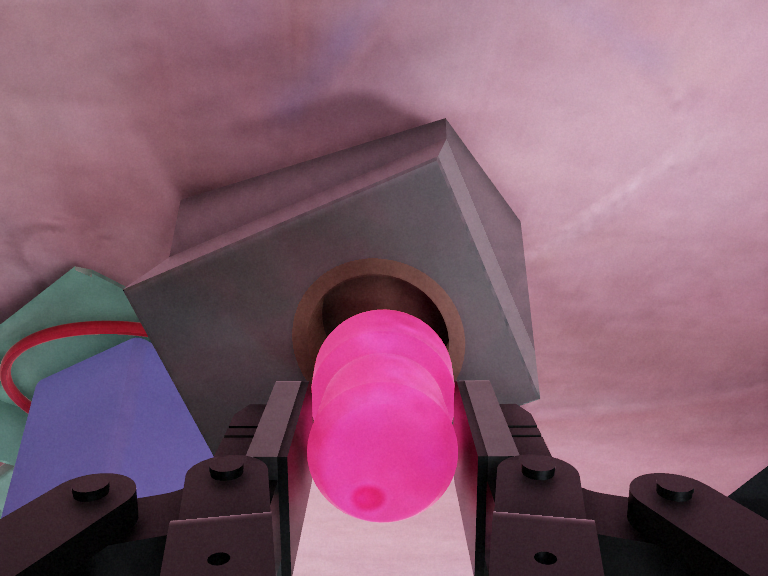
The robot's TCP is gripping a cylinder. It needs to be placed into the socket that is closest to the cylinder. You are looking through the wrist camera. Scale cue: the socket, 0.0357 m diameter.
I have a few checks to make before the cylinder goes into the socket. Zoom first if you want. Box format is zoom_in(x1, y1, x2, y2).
zoom_in(180, 170, 580, 570)
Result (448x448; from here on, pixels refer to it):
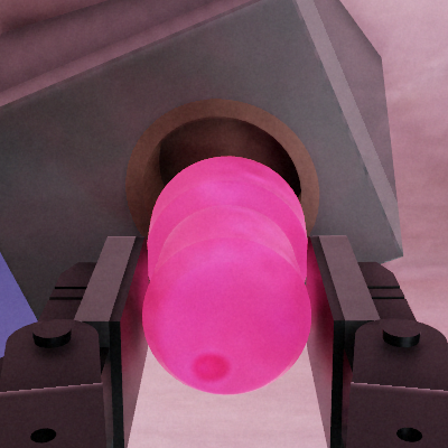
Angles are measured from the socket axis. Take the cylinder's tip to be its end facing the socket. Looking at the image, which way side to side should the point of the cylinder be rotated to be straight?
Right
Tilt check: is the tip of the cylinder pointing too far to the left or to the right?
left
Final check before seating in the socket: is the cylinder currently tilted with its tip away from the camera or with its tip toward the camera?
It is tilted with its tip 7° away from the camera.
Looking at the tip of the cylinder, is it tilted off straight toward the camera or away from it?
Away
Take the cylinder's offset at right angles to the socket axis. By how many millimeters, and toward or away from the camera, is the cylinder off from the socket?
3.4 mm away from the camera.
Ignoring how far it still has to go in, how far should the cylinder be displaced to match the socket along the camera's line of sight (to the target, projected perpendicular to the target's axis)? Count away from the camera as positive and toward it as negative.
-3.4 mm
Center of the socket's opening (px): [221, 193]
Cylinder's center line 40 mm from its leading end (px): [226, 308]
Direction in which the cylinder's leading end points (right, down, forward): [0.00, -0.24, 0.97]
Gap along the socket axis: 8.2 mm
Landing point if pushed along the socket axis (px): [232, 212]
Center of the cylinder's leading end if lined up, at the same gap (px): [215, 207]
